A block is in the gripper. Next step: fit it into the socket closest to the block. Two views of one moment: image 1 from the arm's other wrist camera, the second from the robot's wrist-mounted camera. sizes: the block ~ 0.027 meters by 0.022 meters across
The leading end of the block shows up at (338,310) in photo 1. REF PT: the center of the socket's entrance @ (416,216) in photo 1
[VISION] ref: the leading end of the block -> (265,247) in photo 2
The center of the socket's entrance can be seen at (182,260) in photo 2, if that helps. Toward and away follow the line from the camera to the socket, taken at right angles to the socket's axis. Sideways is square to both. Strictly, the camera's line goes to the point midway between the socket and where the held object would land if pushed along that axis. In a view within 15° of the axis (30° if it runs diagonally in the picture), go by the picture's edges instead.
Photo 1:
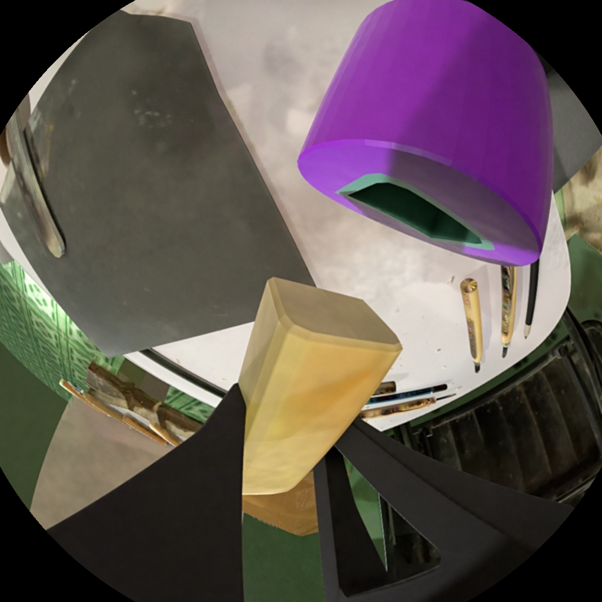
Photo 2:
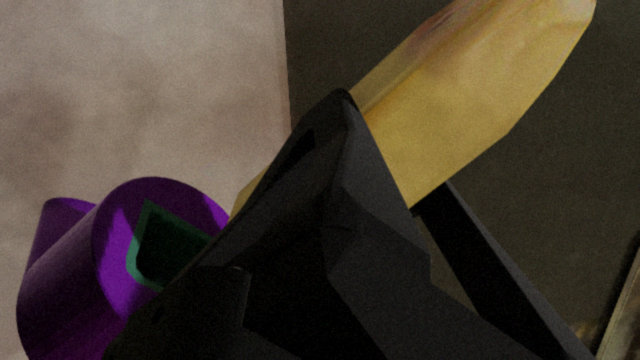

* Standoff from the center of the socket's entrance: 26 mm
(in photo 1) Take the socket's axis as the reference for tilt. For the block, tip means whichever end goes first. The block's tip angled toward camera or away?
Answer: toward
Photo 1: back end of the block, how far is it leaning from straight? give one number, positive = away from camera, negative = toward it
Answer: +7°
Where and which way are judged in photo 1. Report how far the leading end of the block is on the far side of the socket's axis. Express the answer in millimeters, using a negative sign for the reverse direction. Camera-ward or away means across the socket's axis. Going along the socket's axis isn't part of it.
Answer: -7
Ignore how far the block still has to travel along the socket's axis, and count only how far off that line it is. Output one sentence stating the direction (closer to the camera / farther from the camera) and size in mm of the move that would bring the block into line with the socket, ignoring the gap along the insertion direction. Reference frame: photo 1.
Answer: Move it 7 mm farther from the camera.
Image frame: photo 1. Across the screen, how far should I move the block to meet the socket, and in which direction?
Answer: 8 mm to the right
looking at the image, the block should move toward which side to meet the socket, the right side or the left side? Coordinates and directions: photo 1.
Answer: the right side
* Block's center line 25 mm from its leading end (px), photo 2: (326,195)
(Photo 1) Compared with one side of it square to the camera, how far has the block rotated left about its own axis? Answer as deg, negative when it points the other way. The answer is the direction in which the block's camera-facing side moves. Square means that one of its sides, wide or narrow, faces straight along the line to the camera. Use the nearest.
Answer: -32
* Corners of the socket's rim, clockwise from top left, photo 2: (151,208), (227,252), (214,314), (131,271)
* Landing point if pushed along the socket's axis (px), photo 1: (382,193)
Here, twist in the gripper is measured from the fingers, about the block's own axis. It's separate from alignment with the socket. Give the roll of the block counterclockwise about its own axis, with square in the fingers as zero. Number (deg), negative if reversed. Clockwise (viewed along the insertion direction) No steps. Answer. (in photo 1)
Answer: -8
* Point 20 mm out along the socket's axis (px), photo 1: (385,297)
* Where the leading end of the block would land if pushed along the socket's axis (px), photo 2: (210,284)
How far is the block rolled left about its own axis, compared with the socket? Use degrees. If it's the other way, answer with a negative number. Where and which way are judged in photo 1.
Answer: -10
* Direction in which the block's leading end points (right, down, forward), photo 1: [0.33, -0.87, -0.37]
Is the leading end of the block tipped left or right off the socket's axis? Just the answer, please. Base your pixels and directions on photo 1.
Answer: Right
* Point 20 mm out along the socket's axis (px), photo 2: (223,230)
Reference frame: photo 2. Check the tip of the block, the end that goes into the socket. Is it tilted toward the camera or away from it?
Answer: Toward the camera
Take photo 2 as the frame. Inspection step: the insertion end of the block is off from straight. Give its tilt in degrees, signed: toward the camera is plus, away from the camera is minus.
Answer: 6°
